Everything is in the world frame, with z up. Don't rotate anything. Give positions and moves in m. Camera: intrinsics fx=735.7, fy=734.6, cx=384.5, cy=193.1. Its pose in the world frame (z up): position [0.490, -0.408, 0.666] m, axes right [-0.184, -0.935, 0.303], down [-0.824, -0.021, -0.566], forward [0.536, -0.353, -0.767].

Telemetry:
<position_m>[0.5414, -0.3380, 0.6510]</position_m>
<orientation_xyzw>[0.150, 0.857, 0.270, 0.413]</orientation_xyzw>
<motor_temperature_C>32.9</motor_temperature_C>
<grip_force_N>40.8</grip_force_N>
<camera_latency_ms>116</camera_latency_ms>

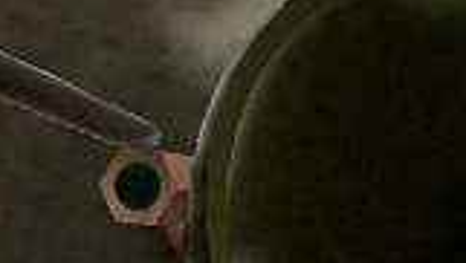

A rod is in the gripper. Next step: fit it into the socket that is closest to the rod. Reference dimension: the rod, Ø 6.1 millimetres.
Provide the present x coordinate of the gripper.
0.5414 m
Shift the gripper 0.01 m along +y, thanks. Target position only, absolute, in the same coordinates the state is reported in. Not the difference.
[0.5414, -0.3280, 0.6510]
